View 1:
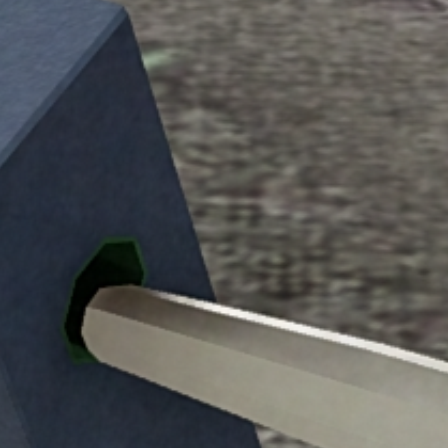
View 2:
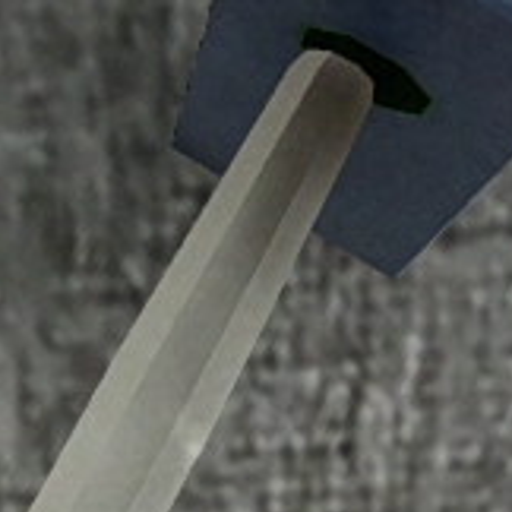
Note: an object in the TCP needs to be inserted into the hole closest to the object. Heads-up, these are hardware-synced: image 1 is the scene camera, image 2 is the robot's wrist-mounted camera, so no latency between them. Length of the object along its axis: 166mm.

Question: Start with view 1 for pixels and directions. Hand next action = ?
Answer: Tilt the object's tail end 4 degrees down in the image, pivoting on its leading end. Move the object 0.002 m up in the image. Then guide it straight in.
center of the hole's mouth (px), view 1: [104, 300]
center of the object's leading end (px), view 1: [100, 318]
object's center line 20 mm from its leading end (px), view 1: [290, 377]
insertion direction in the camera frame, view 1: [-0.75, -0.34, 0.56]
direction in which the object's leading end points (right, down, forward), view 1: [-0.77, -0.28, 0.57]
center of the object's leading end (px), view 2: [338, 70]
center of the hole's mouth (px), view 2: [364, 72]
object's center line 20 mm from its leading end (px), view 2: [209, 309]
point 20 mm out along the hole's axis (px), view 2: [221, 307]
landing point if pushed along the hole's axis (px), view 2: [344, 61]
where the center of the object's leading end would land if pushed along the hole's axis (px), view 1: [94, 315]

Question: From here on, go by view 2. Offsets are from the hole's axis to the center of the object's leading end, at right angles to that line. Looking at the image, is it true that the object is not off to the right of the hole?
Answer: Yes

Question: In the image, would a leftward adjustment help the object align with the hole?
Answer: No
